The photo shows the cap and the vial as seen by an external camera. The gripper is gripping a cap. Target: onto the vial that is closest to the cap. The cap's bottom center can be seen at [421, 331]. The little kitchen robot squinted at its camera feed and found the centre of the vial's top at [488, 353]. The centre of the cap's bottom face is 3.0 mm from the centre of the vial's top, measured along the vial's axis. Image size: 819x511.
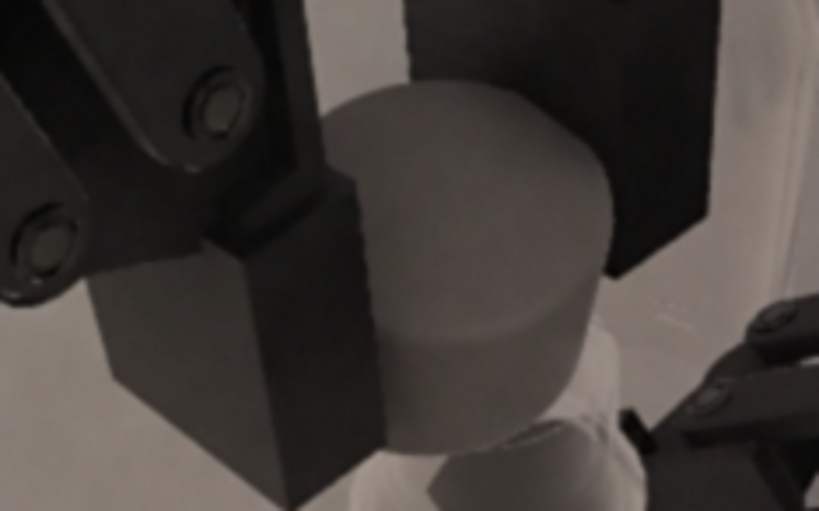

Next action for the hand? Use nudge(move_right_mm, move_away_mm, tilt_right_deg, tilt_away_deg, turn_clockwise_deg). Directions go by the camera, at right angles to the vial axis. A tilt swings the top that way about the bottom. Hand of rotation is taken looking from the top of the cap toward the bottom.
nudge(4.1, 0.4, -8, 9, 0)
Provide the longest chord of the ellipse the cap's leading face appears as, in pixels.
317 px
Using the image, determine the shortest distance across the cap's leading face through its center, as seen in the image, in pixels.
250 px
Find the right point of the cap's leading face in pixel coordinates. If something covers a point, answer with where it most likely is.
[584, 327]
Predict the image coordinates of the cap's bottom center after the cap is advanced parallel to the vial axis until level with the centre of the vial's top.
[424, 364]
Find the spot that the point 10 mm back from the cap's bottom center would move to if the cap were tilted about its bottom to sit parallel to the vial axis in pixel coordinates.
[411, 208]
